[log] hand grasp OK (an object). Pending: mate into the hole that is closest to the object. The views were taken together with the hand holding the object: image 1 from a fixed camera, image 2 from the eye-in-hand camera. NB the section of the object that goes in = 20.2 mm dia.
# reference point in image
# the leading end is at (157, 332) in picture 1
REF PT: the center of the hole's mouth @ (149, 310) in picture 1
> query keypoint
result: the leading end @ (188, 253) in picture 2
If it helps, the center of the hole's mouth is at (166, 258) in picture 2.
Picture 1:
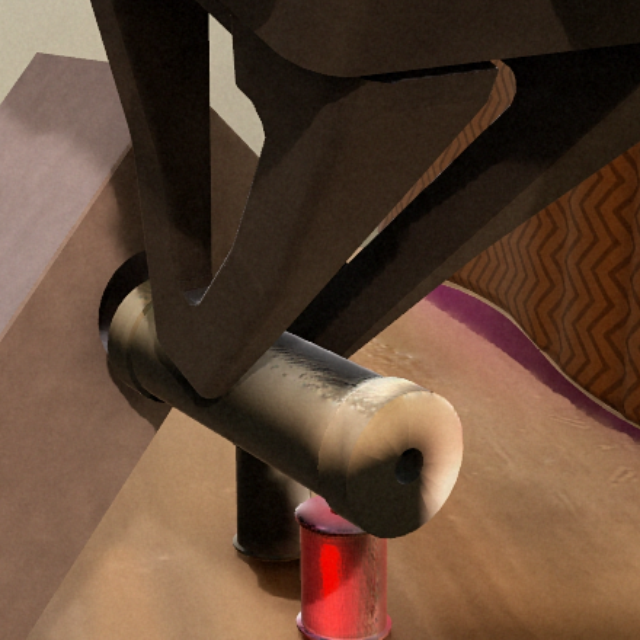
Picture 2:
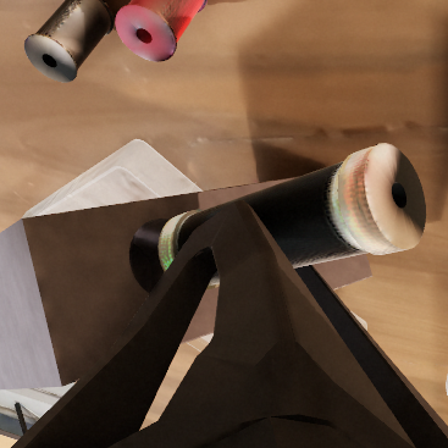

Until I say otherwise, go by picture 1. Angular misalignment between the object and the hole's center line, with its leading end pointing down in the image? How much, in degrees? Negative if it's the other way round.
-4.6
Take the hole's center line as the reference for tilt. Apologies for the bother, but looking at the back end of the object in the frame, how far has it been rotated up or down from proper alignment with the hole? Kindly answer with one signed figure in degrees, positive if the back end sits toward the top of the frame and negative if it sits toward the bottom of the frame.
-4.6°
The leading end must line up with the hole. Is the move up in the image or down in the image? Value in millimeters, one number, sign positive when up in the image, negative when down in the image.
3.1
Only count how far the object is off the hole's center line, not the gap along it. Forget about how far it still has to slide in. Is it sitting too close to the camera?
Yes
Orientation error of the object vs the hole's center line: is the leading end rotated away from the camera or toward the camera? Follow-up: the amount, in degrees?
away, 3.0 degrees
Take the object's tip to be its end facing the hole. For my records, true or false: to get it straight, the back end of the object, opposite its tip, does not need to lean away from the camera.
False
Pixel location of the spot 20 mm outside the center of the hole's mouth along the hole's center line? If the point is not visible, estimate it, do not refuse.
(224, 336)
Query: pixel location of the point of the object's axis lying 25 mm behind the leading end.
(245, 379)
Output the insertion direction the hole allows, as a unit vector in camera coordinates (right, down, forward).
[-0.57, -0.16, 0.80]
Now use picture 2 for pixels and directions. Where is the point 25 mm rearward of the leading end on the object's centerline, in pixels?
(257, 234)
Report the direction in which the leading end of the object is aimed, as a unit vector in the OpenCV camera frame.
[-0.70, 0.22, 0.68]
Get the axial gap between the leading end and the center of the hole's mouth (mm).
5.6 mm
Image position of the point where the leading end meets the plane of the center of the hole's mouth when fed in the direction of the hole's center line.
(177, 257)
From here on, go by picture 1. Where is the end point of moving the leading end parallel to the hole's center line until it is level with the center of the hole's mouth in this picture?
(138, 325)
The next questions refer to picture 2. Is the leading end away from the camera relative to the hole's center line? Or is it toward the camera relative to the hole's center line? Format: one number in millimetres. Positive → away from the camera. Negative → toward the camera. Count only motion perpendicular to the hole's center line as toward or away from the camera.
3.3
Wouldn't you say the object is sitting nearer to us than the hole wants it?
No
